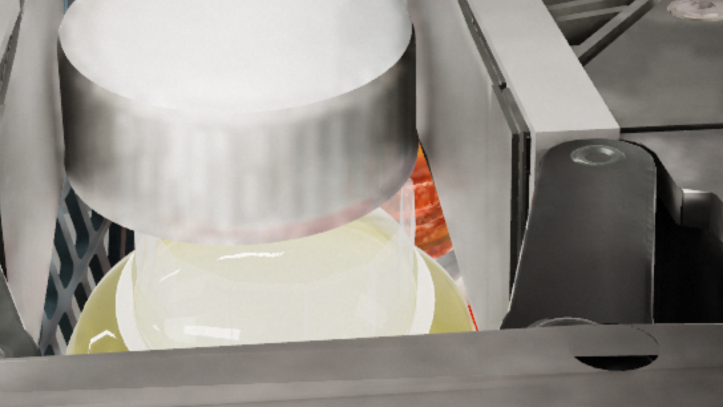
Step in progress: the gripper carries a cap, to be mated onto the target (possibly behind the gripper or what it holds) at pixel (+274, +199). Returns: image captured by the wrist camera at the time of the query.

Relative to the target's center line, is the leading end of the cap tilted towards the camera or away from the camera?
towards
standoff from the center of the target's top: 11.7 mm
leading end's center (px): (241, 148)
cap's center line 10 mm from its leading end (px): (238, 69)
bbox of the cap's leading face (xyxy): [64, 67, 418, 247]
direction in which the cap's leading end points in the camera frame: [0.00, 0.89, 0.46]
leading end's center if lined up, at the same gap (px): (273, 118)

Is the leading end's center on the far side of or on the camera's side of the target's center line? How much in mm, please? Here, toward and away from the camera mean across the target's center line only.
5.8 mm to the camera's side

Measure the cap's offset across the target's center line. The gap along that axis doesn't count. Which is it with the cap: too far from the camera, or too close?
Too close to the camera, 5.8 mm.

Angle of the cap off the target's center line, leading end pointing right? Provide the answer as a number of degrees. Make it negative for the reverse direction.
0
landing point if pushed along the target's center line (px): (243, 230)
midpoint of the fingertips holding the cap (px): (237, 6)
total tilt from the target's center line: 6 deg
